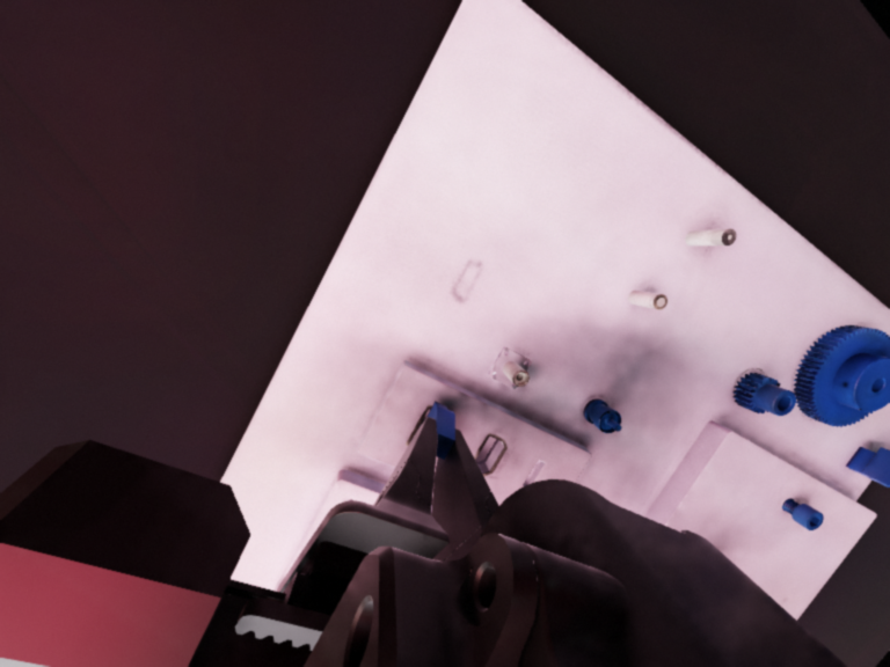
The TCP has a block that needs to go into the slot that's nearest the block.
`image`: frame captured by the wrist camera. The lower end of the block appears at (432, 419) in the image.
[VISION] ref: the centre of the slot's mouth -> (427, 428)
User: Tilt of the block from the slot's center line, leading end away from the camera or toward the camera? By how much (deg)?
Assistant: away, 1°
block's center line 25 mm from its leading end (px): (440, 444)
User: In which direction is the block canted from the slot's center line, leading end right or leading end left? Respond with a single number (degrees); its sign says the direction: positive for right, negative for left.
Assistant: 0
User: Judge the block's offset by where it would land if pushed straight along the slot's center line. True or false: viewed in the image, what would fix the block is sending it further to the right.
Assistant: False
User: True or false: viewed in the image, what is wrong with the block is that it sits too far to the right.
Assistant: True
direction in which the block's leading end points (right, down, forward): [-0.17, -0.20, 0.96]
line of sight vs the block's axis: 26°
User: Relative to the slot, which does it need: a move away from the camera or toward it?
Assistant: away
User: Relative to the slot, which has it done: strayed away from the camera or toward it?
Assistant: toward
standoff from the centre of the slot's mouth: 0.8 mm
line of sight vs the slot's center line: 28°
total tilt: 1°
